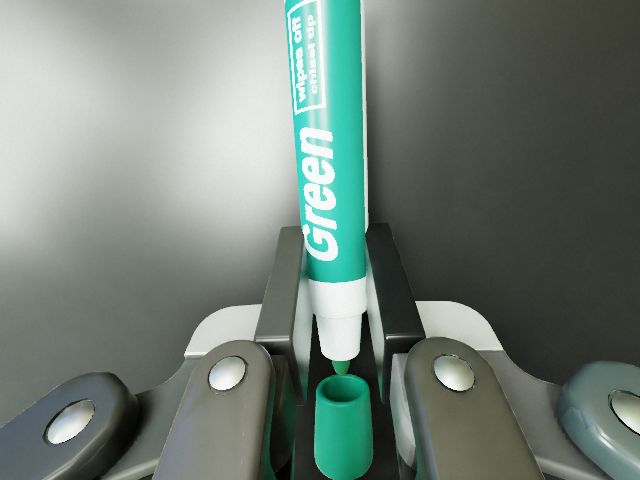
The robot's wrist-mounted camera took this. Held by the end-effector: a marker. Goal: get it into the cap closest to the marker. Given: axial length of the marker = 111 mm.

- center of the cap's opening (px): (342, 388)
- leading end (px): (341, 372)
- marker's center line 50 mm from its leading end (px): (333, 200)
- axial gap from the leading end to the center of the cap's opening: 7 mm
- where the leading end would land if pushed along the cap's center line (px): (343, 394)
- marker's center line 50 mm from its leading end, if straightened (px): (329, 201)
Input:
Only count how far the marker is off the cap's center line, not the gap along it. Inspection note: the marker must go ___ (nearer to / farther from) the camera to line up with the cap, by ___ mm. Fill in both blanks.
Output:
Farther from, 3 mm
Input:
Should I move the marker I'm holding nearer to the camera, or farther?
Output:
I should move it farther.
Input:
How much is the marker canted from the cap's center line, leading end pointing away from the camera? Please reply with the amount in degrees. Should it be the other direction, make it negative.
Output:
5
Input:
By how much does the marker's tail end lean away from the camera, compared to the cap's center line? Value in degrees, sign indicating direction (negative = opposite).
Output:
-5
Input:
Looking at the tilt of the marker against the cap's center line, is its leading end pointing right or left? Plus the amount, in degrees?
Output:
left, 1°
